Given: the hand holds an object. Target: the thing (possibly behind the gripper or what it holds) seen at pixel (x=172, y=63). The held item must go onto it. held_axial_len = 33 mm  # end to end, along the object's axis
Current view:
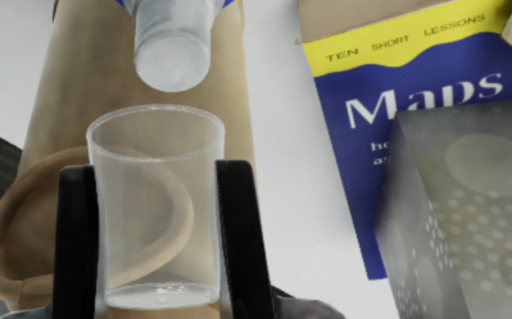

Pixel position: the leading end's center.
(155,134)
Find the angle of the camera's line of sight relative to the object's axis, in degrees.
67°
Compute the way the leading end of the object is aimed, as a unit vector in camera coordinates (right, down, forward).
[-0.03, -0.94, 0.33]
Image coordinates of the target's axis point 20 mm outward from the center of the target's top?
(170,125)
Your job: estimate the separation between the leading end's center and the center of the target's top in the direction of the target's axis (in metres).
0.0237 m
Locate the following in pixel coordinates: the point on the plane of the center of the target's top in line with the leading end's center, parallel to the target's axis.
(159,59)
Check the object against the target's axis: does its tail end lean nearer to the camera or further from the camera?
further
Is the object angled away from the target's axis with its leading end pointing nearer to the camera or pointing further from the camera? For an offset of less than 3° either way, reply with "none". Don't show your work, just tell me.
nearer
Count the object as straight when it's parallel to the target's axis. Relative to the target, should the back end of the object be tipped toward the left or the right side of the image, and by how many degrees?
Toward the left side, 4 degrees
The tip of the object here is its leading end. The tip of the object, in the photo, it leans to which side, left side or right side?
left
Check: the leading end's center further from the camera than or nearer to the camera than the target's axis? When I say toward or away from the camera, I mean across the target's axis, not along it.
nearer
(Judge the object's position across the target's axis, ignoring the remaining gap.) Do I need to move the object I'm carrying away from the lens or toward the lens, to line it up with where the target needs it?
I need to move it away from the lens.
